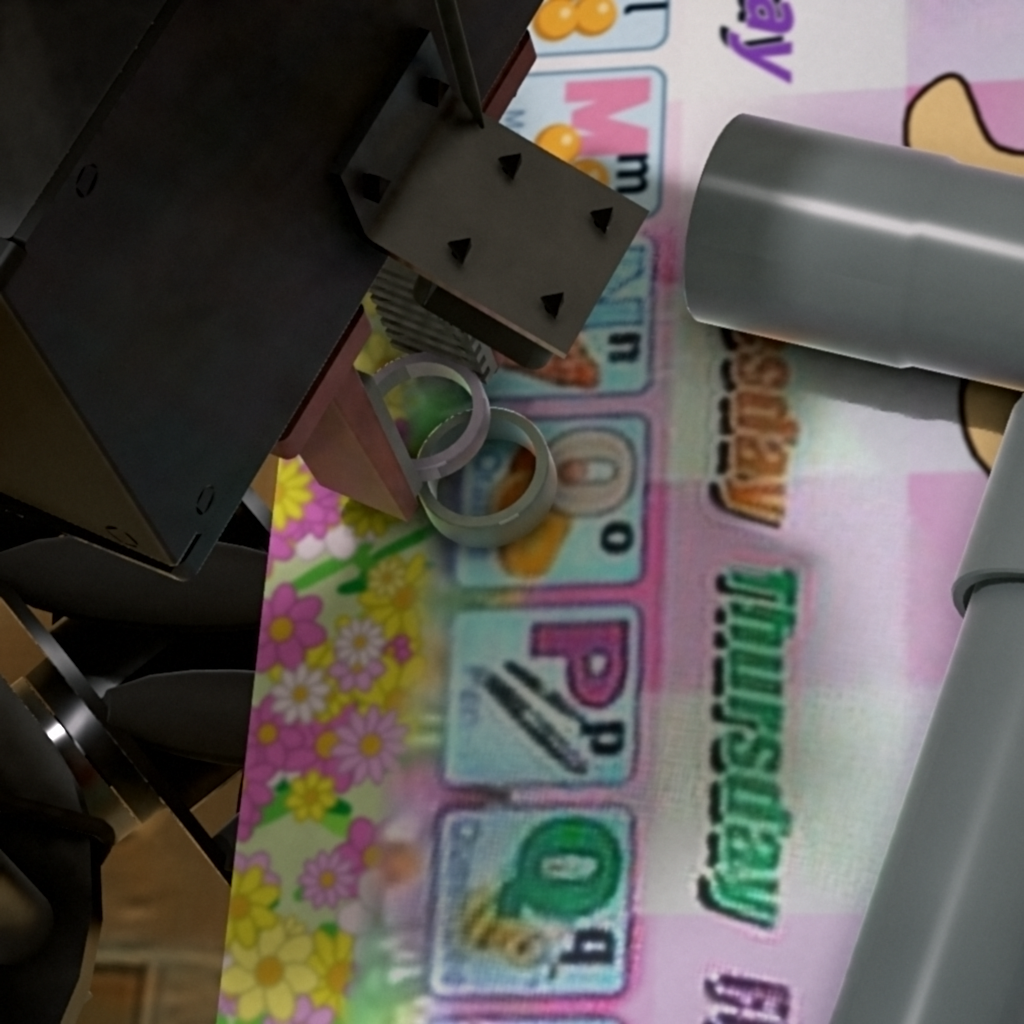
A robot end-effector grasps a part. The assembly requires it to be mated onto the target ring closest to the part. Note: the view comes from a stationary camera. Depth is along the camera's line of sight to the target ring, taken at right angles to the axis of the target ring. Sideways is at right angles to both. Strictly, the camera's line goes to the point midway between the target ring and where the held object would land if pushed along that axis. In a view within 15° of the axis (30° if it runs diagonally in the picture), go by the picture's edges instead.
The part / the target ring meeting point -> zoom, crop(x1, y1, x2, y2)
crop(280, 210, 660, 590)
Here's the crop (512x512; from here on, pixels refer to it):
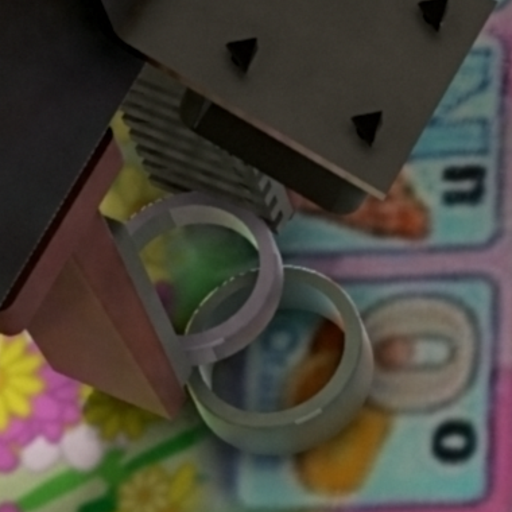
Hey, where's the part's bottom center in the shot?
x=195, y=287
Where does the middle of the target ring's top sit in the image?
x=271, y=345
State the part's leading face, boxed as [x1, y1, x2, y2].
[107, 207, 283, 367]
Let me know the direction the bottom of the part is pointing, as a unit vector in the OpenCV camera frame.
[0.18, 0.45, 0.88]
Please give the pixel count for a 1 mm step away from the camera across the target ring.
6.6
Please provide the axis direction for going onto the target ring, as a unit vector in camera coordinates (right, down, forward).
[0.19, 0.45, 0.87]
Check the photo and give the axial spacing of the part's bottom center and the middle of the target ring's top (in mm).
1.8
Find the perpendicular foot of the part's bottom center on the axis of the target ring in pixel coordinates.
x=268, y=339
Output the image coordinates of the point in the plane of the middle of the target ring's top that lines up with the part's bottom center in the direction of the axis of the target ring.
x=197, y=293
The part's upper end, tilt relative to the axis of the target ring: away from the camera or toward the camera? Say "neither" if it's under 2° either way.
neither
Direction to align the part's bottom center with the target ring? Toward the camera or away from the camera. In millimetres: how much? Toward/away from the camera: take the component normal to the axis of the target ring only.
11.9 mm toward
